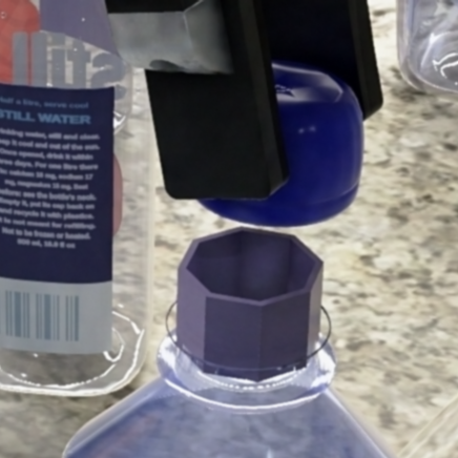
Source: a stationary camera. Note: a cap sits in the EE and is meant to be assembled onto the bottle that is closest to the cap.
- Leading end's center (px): (271,191)
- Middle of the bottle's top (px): (250,265)
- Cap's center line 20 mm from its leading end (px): (278,89)
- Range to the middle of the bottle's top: 54.4 cm
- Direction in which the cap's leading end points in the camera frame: [-0.06, 0.87, 0.50]
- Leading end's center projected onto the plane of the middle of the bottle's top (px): (268,246)

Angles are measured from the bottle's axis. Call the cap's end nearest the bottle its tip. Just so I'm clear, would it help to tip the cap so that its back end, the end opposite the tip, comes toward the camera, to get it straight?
Yes

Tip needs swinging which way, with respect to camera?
Away from the camera.

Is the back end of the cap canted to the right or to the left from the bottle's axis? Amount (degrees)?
Right, 1 degree

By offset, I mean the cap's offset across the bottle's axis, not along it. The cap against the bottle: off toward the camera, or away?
away

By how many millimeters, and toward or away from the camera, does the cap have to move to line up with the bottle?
6.6 mm toward the camera.
